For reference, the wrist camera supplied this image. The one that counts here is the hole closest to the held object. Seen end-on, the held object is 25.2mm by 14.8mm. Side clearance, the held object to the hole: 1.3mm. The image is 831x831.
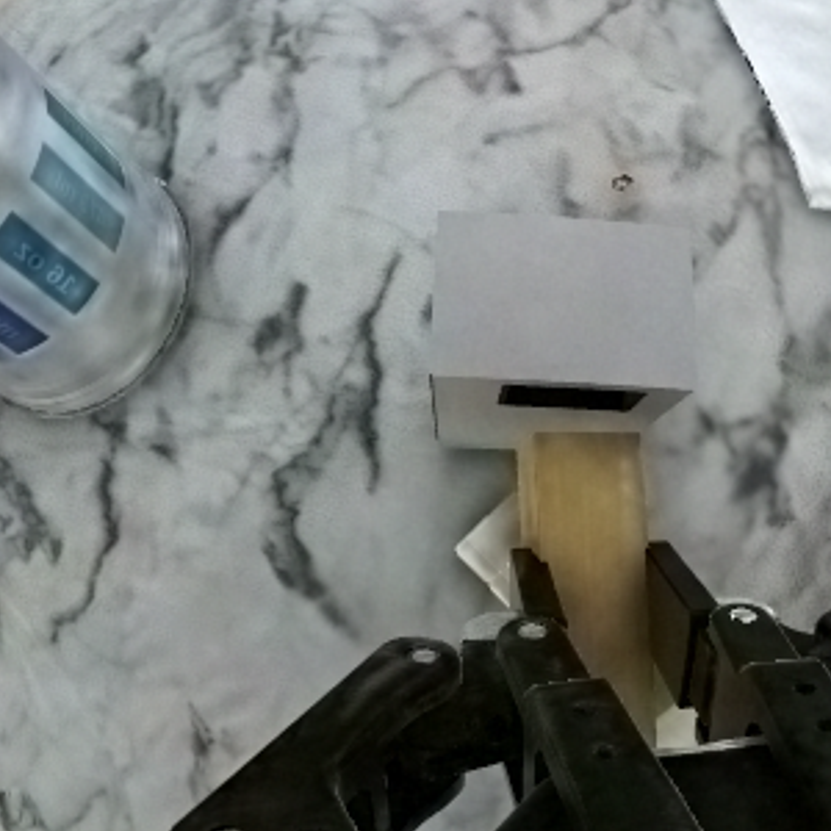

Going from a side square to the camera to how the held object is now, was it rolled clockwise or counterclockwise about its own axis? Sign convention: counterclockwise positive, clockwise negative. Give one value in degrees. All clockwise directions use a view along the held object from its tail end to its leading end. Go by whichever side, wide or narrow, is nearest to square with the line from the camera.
-21

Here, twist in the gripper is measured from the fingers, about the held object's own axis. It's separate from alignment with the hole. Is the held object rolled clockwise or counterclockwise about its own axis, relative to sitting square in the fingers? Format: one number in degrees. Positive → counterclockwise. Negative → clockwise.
-10

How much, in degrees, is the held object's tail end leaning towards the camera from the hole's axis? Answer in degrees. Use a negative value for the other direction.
0

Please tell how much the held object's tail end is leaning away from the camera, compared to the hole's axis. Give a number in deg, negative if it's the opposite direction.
0

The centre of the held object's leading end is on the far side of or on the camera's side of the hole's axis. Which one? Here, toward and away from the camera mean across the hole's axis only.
Far side

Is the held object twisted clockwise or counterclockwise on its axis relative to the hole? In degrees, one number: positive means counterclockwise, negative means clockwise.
-10

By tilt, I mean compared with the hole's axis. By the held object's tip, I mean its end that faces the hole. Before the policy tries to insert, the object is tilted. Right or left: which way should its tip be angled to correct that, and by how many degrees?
Right, 5 degrees
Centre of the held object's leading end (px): [577, 438]
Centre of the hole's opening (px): [569, 398]
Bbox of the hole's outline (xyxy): [503, 385, 641, 410]
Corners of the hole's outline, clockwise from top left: [509, 385], [641, 393], [622, 410], [503, 404]
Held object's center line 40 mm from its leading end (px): [587, 616]
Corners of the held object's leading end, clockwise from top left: [515, 444], [533, 431], [641, 432], [615, 444]
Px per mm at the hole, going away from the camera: 1.1
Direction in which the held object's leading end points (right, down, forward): [-0.04, -0.99, 0.11]
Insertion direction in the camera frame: [0.04, -1.00, 0.09]
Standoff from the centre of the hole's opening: 7 mm
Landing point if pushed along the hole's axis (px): [577, 406]
